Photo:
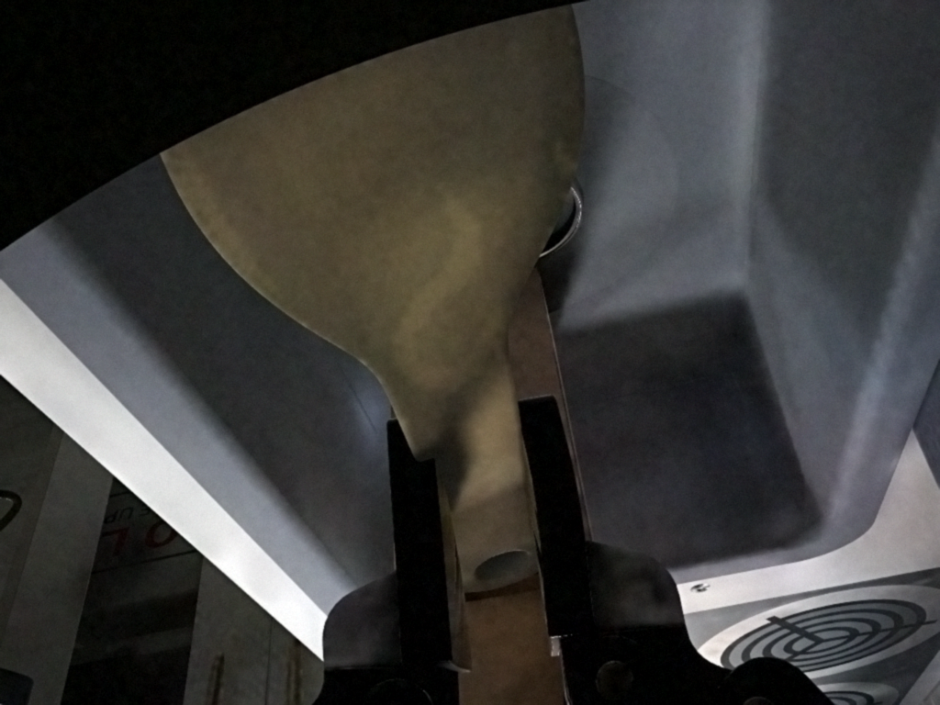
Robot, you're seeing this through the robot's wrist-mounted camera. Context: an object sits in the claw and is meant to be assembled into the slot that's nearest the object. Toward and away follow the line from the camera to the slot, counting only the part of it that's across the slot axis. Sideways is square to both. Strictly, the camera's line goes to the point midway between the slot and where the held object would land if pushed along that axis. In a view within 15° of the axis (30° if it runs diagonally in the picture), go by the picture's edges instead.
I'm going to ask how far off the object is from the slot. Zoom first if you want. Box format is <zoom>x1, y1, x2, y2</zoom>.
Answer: <zoom>230, 240, 650, 660</zoom>
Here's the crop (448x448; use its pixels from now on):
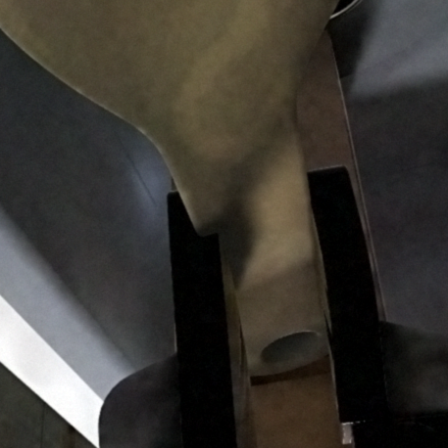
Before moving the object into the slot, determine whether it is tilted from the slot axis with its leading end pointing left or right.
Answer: Left
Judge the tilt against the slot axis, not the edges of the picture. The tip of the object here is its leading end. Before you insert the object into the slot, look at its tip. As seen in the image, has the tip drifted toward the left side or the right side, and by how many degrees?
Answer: The left side, 3 degrees
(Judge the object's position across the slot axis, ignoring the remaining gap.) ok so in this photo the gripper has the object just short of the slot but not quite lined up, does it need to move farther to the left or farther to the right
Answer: farther to the left
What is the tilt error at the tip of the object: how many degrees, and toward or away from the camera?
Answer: 6° away from the camera
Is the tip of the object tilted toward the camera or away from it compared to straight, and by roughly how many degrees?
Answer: Away from the camera, 6°
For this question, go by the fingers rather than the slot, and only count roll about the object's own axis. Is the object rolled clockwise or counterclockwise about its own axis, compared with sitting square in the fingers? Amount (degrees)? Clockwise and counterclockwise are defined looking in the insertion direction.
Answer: Counterclockwise, 10 degrees
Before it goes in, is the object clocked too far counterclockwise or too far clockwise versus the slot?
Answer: counterclockwise
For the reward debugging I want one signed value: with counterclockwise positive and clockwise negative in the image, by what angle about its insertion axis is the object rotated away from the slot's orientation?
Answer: 11°
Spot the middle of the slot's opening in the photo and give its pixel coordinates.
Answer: (278, 357)
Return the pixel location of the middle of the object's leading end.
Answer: (291, 347)
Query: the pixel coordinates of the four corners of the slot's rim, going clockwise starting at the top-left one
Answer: (215, 345), (337, 324), (344, 370), (218, 392)
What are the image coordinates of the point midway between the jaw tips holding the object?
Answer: (258, 203)
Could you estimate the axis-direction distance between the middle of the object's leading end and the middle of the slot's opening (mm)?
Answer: 4.0 mm
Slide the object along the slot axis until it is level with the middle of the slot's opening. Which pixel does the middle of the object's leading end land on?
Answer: (294, 355)
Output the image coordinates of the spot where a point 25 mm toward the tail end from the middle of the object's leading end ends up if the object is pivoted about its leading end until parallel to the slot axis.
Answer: (267, 296)
